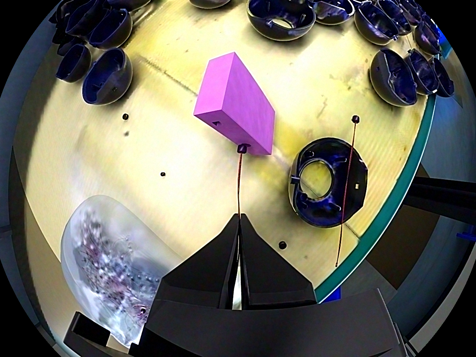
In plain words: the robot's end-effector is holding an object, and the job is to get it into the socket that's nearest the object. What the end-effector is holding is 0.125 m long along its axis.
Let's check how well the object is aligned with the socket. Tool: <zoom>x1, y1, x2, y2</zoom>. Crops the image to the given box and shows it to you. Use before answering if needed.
<zoom>190, 100, 290, 200</zoom>
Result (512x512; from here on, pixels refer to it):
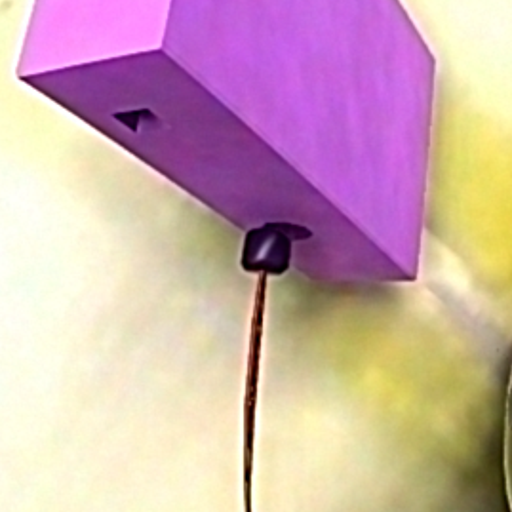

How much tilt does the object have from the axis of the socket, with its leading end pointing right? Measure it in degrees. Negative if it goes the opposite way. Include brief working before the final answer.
Leading end at (266, 233)
30 mm back along its center line: (247, 468)
If it were straight, that would be at (233, 466)
The difference has a component of 14.4 px right
At about 8.19 px/mm, that's 14.4 / 8.19 = 1.8 mm
Its rear end leans asin(1.8 / 30) = 3° that way, so its leading end points left
So: -3

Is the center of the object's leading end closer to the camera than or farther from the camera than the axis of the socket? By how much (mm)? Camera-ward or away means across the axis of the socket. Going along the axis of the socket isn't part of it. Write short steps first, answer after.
Leading end at (266, 233), socket at (288, 232)
Gap along the axis ≈ 1.7 mm
Pushed straight in, it lands at (268, 221)
Its miss has a component of 8.1 px closer to the camera
Scale that way ≈ 2.42 px/mm
Offset = 8.1 / 2.42 = 3.3 mm
So: 3.3 mm closer
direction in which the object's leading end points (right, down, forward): [0.08, -0.99, 0.13]
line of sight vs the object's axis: 72 degrees
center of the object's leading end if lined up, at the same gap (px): (286, 244)
